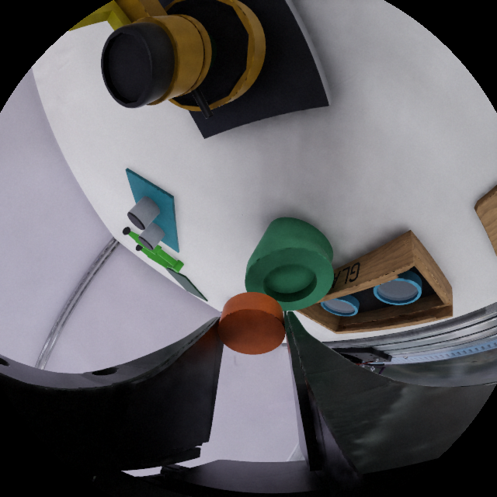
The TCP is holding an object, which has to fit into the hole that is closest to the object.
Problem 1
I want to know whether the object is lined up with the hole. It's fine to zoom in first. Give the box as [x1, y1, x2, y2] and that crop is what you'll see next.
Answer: [140, 180, 340, 380]
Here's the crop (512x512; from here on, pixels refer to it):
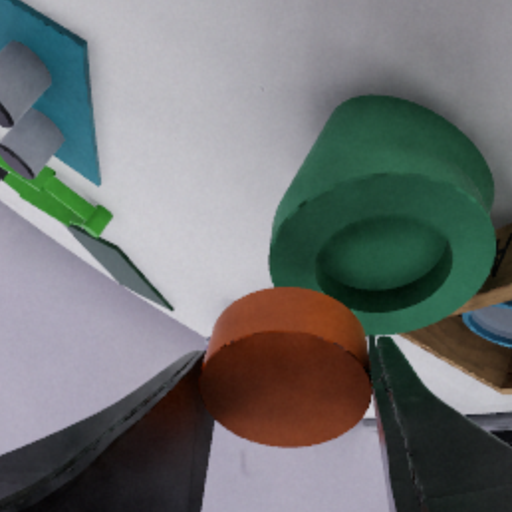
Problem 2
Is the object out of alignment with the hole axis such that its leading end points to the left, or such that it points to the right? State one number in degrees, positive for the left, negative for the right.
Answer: 1
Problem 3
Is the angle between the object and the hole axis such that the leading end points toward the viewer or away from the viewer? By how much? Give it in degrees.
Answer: away, 14 degrees
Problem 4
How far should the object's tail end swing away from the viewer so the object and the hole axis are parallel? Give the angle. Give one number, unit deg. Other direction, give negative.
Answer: 14
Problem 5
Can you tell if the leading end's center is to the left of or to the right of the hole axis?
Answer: left
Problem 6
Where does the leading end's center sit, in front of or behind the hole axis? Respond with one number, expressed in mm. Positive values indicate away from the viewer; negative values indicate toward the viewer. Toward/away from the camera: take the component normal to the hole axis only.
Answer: -2.7
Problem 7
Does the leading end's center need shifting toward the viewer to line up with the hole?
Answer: no
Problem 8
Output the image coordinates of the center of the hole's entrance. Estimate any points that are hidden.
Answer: [384, 268]
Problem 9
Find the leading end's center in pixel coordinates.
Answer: [288, 349]
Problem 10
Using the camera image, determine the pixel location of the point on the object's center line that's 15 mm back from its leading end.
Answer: [284, 397]
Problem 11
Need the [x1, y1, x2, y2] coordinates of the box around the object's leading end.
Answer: [211, 286, 367, 402]
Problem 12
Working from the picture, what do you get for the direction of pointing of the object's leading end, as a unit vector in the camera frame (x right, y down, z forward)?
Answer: [0.07, -0.37, 0.93]
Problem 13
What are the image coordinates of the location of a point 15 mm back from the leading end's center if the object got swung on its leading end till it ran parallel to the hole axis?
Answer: [284, 406]
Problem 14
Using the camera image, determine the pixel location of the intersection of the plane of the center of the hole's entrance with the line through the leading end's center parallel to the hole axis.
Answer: [293, 265]
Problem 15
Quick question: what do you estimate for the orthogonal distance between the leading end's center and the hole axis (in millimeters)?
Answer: 24.4 mm
